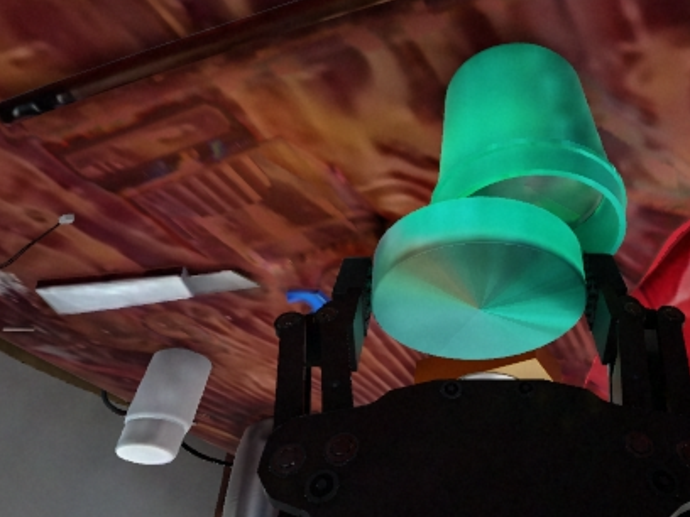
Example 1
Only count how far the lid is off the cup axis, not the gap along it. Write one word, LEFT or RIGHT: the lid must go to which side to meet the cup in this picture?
RIGHT

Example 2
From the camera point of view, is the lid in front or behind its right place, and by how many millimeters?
Behind, 8.4 mm

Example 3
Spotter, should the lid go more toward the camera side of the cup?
Yes
